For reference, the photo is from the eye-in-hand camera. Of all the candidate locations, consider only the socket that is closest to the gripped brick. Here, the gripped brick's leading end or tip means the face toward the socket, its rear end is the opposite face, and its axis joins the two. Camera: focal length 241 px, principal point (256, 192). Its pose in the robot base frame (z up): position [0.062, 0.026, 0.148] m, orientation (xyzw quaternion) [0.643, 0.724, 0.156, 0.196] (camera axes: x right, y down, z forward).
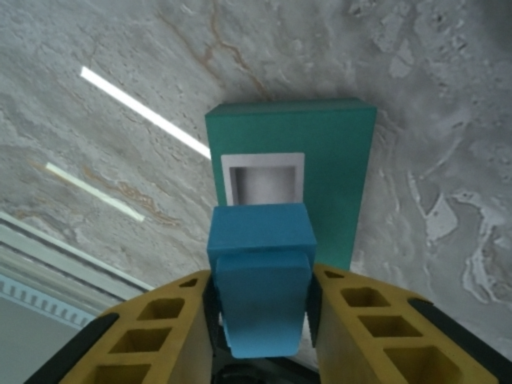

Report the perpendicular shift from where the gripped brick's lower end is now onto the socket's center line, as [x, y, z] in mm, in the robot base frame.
[5.2, 0.5, 0.0]
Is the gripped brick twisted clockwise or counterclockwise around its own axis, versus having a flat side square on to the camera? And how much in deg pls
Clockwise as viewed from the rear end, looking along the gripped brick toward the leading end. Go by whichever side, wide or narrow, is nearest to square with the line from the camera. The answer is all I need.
clockwise, 1°
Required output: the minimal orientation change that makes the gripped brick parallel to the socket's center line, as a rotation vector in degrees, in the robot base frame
[7, -6, 0]
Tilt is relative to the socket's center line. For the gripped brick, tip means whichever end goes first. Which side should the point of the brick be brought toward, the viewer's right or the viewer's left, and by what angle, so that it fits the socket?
The viewer's right, 7°
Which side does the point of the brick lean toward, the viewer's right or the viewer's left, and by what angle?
The viewer's left, 7°
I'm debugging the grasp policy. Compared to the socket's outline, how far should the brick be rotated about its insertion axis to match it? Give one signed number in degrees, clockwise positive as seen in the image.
-2°
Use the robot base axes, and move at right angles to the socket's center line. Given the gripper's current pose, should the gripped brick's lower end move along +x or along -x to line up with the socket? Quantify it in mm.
+x, 5 mm
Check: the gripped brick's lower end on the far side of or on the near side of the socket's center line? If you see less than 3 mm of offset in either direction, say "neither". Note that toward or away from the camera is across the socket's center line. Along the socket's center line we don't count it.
near side
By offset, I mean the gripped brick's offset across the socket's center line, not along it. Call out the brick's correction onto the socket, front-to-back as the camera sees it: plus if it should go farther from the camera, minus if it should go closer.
+5 mm
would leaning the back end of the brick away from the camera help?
no
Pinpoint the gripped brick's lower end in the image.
(260, 263)
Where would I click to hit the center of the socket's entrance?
(265, 220)
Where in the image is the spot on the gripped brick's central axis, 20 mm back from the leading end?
(263, 309)
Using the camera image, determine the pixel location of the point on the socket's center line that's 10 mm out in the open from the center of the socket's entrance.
(264, 231)
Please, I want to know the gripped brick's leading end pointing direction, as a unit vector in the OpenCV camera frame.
[-0.03, -0.58, 0.81]
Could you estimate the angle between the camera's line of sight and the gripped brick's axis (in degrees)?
52°
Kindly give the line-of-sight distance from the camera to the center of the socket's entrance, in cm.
13.9 cm
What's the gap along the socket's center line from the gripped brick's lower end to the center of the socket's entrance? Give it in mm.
39 mm
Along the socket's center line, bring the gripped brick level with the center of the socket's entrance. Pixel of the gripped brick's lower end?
(265, 212)
